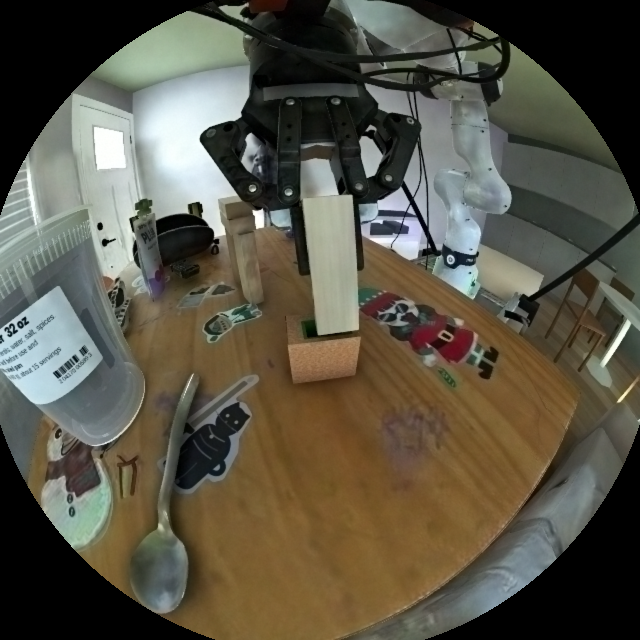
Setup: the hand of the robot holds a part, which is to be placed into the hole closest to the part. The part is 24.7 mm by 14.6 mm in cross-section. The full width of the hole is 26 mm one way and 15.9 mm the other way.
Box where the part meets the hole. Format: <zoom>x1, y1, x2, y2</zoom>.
<zoom>210, 150, 470, 410</zoom>
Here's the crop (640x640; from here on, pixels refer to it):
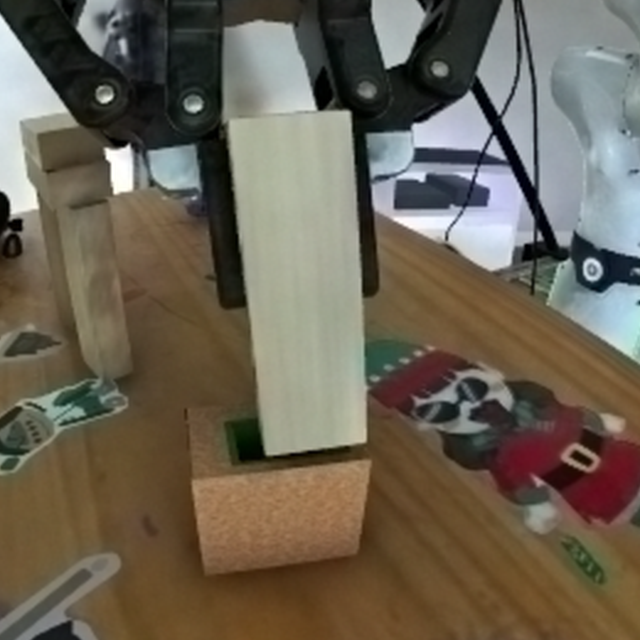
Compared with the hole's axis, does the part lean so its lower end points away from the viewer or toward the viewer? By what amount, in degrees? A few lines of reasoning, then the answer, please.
If it were straight, the part would be seen about 51° from end-on
It's seen about 61° from end-on
Its back end leans 61 - 51 = 10° away from the viewer, so its lower end points toward the viewer
So: 10° toward
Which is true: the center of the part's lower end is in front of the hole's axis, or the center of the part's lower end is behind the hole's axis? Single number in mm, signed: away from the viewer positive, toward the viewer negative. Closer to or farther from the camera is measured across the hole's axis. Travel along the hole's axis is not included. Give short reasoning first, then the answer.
Lower end at [311, 436], hole at [285, 436]
Gap along the axis ≈ 4.0 mm
Pushed straight in, it lands at [311, 448]
Its miss has a component of 11.5 px toward the viewer
Scale that way ≈ 2.49 px/mm
Offset = 11.5 / 2.49 = 4.6 mm
So: -4.6
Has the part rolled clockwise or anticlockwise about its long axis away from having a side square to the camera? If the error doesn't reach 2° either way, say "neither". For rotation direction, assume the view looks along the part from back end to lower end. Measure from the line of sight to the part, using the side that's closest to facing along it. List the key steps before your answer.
Across its lower end, its midline runs from [262, 443] to [360, 429]
Square to the camera, that would run from [262, 439] to [361, 432]
So it's rolled about 8° anticlockwise
So: anticlockwise
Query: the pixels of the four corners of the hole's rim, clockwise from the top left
[232, 423], [327, 413], [342, 450], [239, 462]
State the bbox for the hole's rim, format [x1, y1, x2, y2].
[232, 413, 342, 462]
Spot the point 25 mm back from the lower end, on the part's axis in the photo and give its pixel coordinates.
[304, 340]
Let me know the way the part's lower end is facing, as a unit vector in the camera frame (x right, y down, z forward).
[0.10, 0.89, 0.45]
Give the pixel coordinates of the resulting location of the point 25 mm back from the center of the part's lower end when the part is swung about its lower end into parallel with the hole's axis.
[315, 348]
